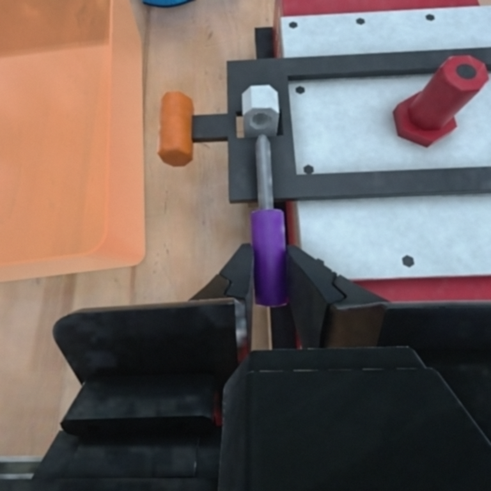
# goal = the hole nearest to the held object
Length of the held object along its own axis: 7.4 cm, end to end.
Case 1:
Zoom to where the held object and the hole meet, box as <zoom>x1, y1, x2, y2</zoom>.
<zoom>200, 80, 330, 210</zoom>
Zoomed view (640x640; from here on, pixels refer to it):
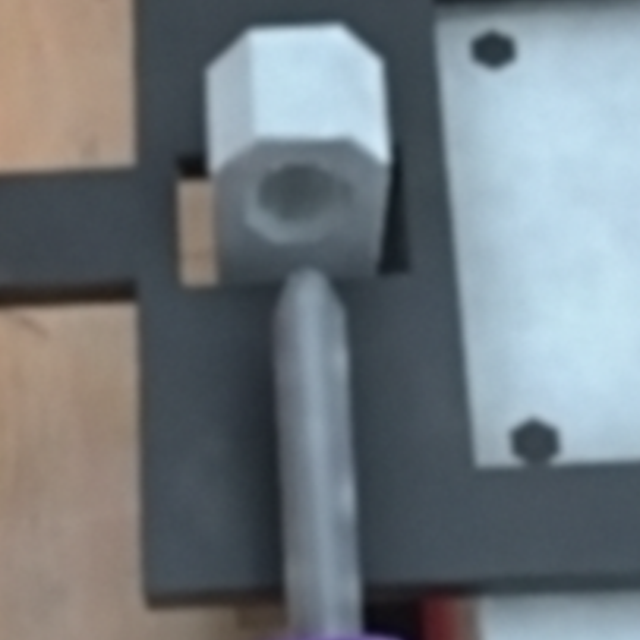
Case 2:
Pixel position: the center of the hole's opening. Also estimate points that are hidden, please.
[298, 203]
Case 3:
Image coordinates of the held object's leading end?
[306, 274]
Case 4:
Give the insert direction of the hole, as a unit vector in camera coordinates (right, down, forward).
[-0.03, -0.97, 0.24]
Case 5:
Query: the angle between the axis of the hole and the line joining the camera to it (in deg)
49.6°
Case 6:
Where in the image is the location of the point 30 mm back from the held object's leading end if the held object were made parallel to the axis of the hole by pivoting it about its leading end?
[323, 582]
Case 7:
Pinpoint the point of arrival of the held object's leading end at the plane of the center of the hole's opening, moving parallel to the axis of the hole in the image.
[301, 190]
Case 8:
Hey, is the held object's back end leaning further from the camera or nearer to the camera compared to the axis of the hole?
further
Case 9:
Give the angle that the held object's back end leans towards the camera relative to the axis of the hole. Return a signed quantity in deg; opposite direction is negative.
-11.4
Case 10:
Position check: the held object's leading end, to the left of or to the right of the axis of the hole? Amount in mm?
0 mm
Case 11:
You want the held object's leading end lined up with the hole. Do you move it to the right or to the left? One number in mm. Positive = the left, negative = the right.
0
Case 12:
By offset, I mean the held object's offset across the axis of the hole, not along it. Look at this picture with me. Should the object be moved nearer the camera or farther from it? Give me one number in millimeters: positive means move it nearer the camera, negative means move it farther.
-2 mm
